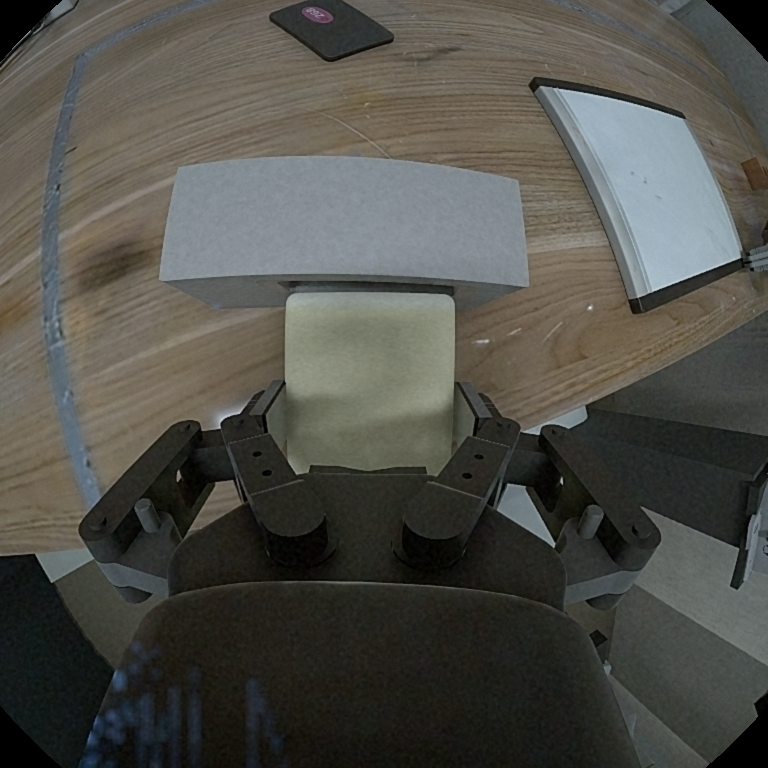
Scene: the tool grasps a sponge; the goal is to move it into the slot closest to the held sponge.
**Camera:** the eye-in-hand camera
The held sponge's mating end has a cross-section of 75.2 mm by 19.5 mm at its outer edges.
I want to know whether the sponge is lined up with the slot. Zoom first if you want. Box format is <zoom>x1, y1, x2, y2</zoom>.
<zoom>220, 170, 560, 510</zoom>
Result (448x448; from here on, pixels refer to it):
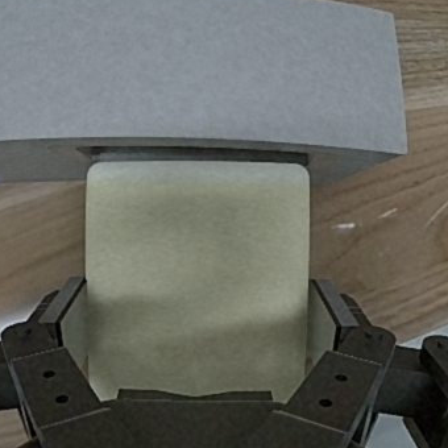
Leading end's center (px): [202, 163]
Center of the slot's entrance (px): [200, 155]
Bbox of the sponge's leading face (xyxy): [94, 158, 305, 170]
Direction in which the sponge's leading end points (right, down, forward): [0.01, -1.00, -0.06]
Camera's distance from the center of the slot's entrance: 14.6 cm
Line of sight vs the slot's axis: 76°
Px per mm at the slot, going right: 3.2
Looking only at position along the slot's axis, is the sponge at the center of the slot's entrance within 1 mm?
Yes
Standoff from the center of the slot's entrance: 1 mm
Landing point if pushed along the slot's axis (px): [202, 160]
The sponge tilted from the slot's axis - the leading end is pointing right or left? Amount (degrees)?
Right, 1°
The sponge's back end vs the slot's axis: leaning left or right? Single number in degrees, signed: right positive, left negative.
-1
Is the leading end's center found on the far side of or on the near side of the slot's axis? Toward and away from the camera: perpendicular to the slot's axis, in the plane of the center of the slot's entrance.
Far side
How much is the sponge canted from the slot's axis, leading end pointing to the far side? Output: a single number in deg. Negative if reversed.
-1
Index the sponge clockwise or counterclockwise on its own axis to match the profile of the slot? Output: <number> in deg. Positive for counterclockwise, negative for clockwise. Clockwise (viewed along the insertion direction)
-7
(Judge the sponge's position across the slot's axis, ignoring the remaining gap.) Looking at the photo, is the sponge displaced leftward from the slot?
No
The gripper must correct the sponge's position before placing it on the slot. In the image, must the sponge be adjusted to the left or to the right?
To the left
